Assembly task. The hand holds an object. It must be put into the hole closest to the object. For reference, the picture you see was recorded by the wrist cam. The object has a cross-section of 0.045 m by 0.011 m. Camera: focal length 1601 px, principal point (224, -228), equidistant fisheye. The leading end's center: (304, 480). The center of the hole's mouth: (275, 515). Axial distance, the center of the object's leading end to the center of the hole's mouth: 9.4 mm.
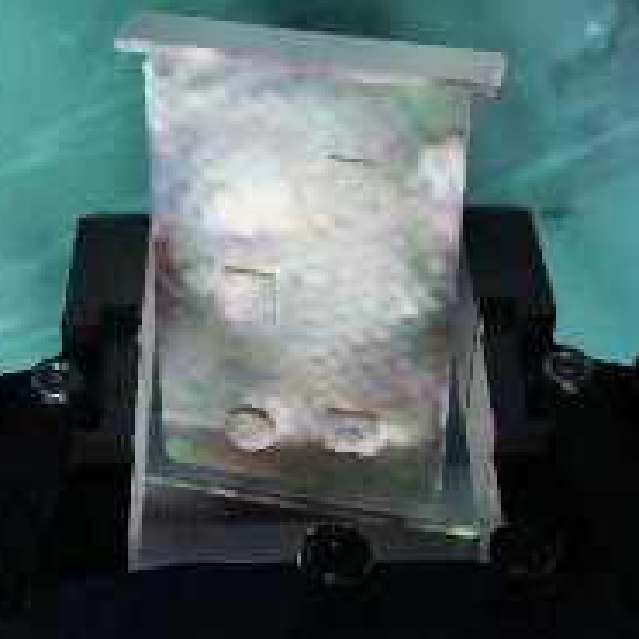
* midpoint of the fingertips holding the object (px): (303, 261)
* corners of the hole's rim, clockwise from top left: (90, 477), (457, 464), (470, 547), (83, 561)
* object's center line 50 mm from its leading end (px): (308, 152)
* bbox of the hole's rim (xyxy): [83, 464, 470, 561]
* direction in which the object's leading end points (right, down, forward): [0.02, 0.94, 0.34]
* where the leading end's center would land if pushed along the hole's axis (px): (305, 526)
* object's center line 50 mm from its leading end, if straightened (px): (298, 171)
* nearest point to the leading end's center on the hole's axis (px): (274, 468)
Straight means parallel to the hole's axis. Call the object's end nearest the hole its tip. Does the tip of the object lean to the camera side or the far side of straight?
It leans to the camera side, by 4°.
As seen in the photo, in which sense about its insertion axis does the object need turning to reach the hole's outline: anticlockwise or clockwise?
anticlockwise
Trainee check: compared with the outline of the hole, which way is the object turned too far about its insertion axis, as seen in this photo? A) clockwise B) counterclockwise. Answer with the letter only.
A
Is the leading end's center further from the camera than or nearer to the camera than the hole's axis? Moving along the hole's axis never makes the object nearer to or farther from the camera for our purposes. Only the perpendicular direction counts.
nearer
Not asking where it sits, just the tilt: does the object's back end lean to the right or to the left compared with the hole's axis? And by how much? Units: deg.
right, 1°
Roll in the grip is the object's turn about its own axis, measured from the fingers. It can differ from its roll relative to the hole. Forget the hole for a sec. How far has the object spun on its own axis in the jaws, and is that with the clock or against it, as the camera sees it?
15 degrees with the clock
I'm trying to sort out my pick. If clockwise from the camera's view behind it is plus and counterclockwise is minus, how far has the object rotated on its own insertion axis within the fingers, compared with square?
15°
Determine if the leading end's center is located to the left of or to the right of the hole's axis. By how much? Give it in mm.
right, 3.7 mm
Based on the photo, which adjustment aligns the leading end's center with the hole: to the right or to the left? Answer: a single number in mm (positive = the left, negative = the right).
3.7
